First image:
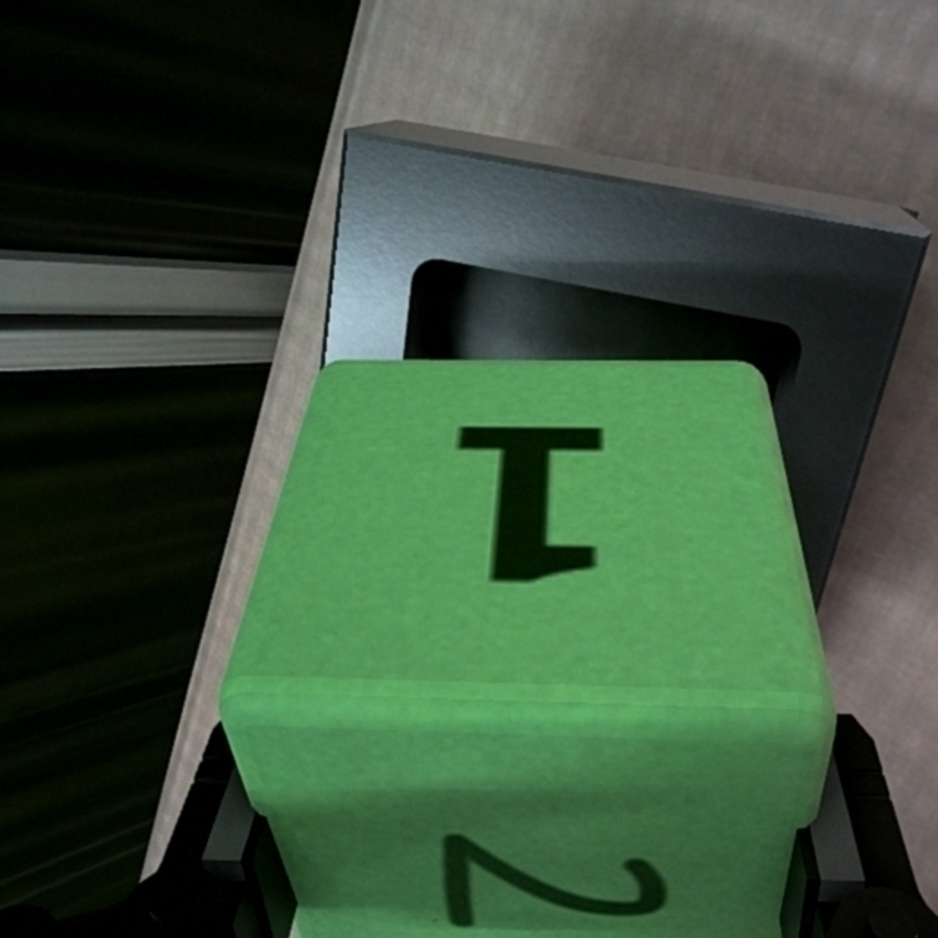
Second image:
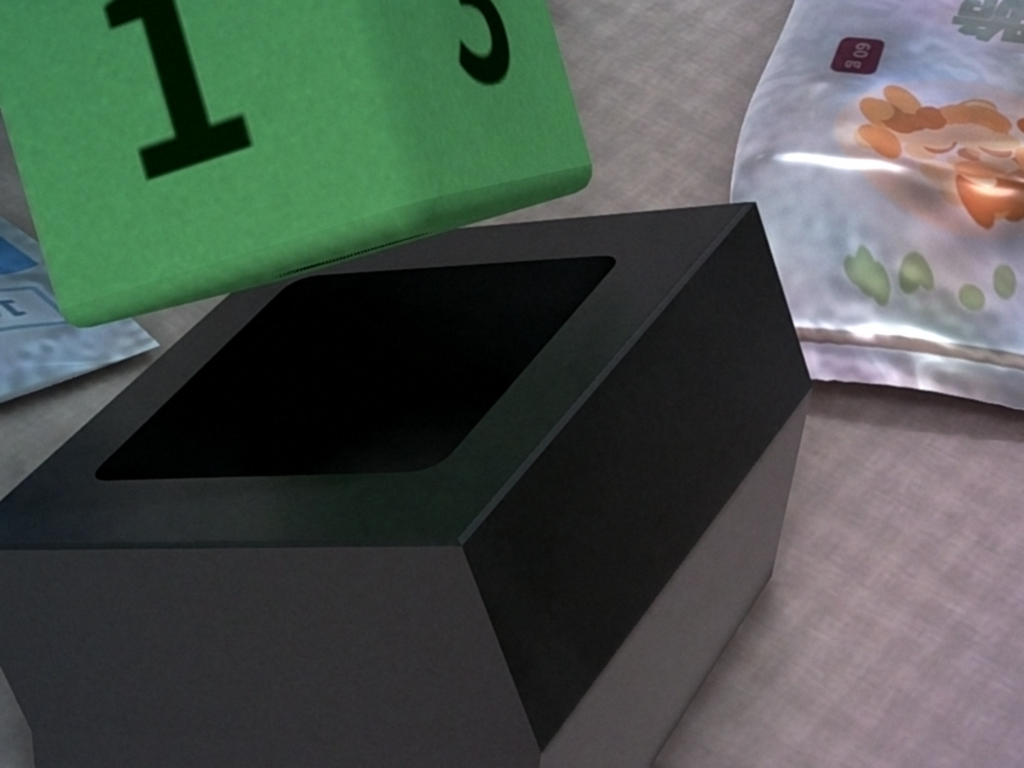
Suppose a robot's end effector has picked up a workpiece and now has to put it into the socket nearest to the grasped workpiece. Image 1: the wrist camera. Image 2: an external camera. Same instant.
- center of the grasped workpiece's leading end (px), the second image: [340, 258]

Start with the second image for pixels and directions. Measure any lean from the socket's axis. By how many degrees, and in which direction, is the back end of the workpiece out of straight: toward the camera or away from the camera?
21°, away from the camera
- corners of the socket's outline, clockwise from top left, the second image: [75, 481], [296, 277], [634, 249], [434, 471]
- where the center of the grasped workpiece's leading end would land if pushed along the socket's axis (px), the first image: [558, 476]

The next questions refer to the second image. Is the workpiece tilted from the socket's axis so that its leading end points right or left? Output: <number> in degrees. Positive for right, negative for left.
-5

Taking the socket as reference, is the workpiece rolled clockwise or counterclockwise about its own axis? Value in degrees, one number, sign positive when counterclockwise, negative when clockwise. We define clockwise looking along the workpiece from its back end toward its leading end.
9
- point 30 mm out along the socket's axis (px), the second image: [298, 210]
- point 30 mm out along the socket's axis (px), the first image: [556, 532]
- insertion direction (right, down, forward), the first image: [0.20, -0.34, 0.92]
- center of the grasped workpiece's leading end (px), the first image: [544, 514]
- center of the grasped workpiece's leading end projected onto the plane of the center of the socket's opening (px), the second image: [378, 358]
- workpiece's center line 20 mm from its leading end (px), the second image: [307, 145]
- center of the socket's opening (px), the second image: [358, 364]
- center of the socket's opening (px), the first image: [576, 472]
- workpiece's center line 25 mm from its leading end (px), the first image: [540, 618]
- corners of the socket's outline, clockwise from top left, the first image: [415, 254], [818, 330], [724, 674], [371, 591]

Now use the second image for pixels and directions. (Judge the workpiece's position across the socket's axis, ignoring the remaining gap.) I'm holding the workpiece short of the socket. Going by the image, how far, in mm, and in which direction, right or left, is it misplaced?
3.6 mm, right

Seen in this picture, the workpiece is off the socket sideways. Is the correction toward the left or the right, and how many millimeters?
Toward the left, 3.6 mm

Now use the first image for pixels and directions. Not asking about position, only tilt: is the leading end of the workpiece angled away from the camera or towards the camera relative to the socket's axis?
towards

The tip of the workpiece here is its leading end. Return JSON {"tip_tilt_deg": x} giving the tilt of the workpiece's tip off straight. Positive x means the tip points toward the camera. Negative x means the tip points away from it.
{"tip_tilt_deg": 18}

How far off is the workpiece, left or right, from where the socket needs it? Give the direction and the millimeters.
3.1 mm left

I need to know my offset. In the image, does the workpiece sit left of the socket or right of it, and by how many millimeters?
Left of it, 3.1 mm
